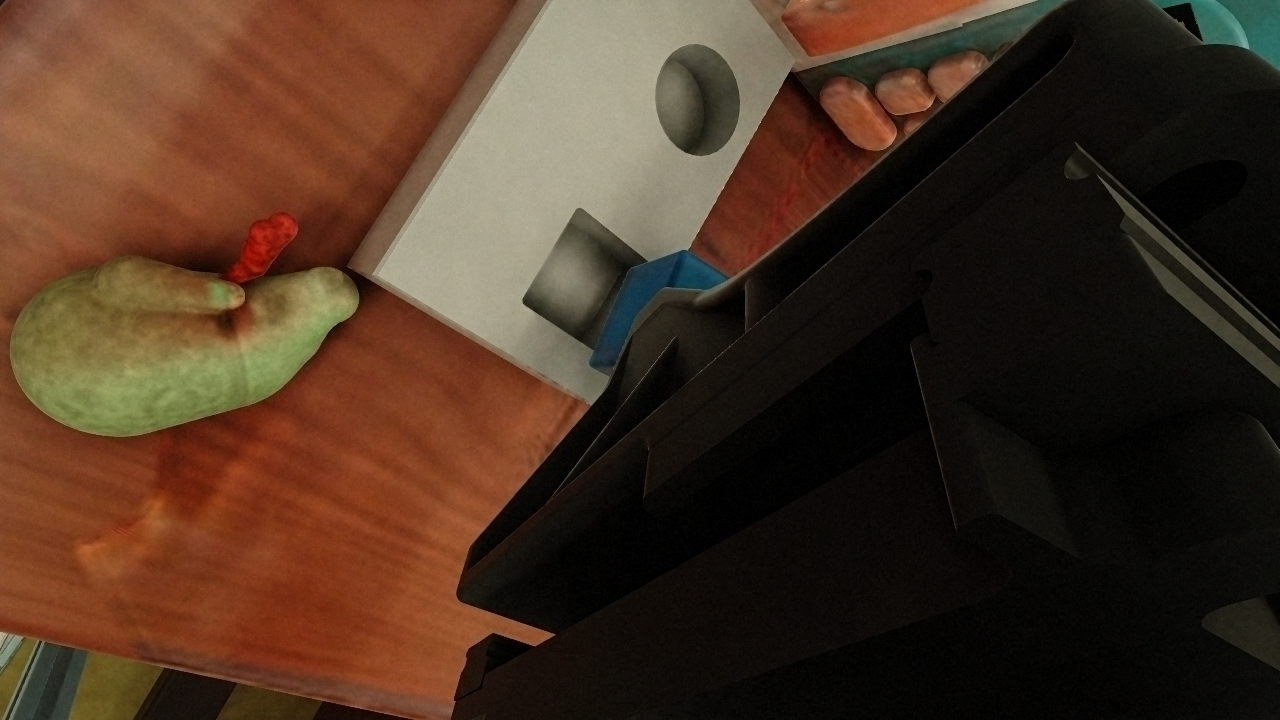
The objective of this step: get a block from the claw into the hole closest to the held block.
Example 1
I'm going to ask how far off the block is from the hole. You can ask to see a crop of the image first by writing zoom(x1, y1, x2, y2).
zoom(430, 130, 800, 500)
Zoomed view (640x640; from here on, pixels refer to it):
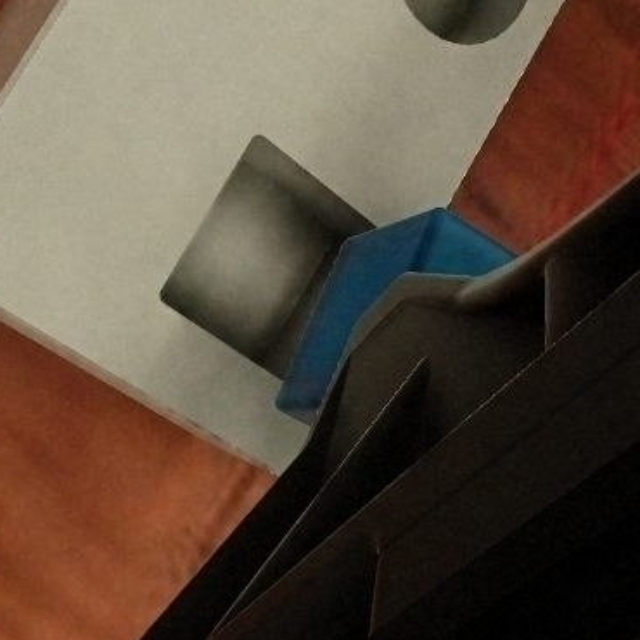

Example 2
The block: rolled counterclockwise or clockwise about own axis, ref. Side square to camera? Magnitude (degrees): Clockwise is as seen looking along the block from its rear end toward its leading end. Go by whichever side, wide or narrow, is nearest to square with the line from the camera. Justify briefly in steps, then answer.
Across its leading end, its midline runs from [349, 448] to [418, 280]
Square to the camera, that would run from [395, 455] to [372, 269]
So it's rolled about 32° clockwise
So: 32° clockwise

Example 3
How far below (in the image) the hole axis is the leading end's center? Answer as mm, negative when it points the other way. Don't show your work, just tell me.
+11.9

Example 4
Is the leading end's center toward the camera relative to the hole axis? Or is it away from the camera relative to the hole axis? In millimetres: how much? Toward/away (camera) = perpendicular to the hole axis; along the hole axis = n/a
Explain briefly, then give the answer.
Leading end at [384, 363], hole at [280, 266]
Gap along the axis ≈ 12.9 mm
Pushed straight in, it lands at [344, 352]
Its miss has a component of 81.0 px away from the camera
Scale that way ≈ 5.08 px/mm
Offset = 81.0 / 5.08 = 15.9 mm
So: 15.9 mm away

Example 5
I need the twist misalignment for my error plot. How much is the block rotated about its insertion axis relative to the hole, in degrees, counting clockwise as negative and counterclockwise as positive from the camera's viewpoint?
4°

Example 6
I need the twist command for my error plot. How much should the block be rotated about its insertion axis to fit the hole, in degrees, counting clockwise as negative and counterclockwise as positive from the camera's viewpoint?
-4°

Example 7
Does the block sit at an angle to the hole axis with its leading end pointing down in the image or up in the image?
down

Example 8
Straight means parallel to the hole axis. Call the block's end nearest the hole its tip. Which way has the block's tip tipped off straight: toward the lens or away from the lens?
Away from the lens, by 7°.
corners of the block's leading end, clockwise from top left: [342, 235], [488, 322], [424, 486], [268, 407]
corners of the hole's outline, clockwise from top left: [256, 130], [391, 238], [302, 394], [155, 298]
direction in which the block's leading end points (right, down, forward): [-0.45, 0.03, 0.89]
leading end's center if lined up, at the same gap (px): [318, 272]
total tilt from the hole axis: 13°
